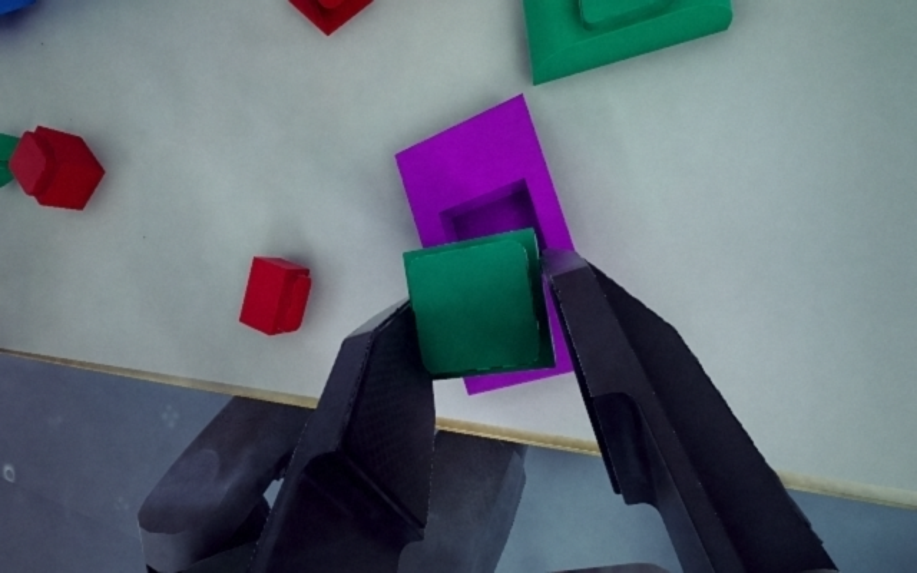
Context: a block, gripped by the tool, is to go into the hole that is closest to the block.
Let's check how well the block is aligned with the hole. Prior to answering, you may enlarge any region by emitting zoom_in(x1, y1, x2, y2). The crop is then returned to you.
zoom_in(330, 110, 700, 480)
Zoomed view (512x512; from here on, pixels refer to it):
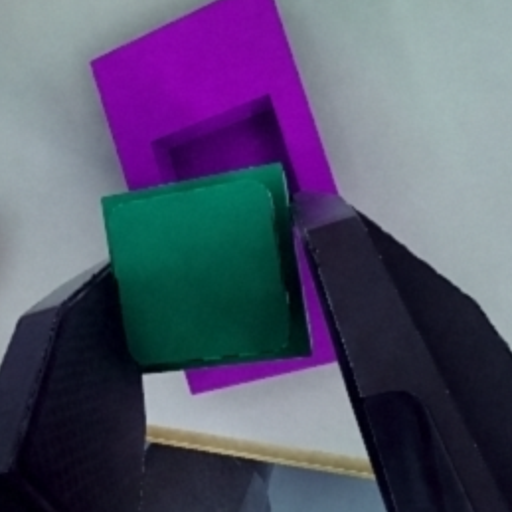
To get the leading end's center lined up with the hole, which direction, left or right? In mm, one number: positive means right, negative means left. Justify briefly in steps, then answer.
Leading end at (219, 267), hole at (226, 179)
Gap along the axis ≈ 24.1 mm
Pushed straight in, it lands at (242, 259)
Its miss has a component of 16.1 px right
Scale that way ≈ 4.04 px/mm
Offset = 16.1 / 4.04 = 4.0 mm
Answer: -4.0
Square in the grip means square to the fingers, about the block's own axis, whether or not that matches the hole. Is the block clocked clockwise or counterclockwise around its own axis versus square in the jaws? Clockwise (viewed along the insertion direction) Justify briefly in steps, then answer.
Across its leading end, its midline runs from (207, 190) to (231, 344)
Square in the fingers, that would run from (197, 192) to (241, 342)
So it's rolled about 8° clockwise
Answer: clockwise
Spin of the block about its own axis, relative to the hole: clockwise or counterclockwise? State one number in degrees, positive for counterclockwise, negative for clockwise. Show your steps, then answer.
Across its leading end, its midline runs from (207, 190) to (231, 344)
Matched to the hole, that would run from (196, 193) to (242, 342)
So it's rolled about 8° clockwise
Answer: -8
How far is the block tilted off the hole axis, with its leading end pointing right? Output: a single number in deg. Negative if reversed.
-4
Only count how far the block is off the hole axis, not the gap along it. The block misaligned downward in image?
Yes
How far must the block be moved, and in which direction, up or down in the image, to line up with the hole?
19.3 mm up
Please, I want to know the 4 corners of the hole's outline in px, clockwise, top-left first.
(149, 141), (269, 93), (311, 221), (186, 261)
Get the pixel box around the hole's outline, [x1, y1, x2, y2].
[149, 93, 311, 261]
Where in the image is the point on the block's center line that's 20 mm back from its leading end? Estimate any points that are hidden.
(199, 273)
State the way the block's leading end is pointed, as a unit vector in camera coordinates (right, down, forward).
[0.24, -0.01, 0.97]
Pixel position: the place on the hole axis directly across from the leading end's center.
(200, 169)
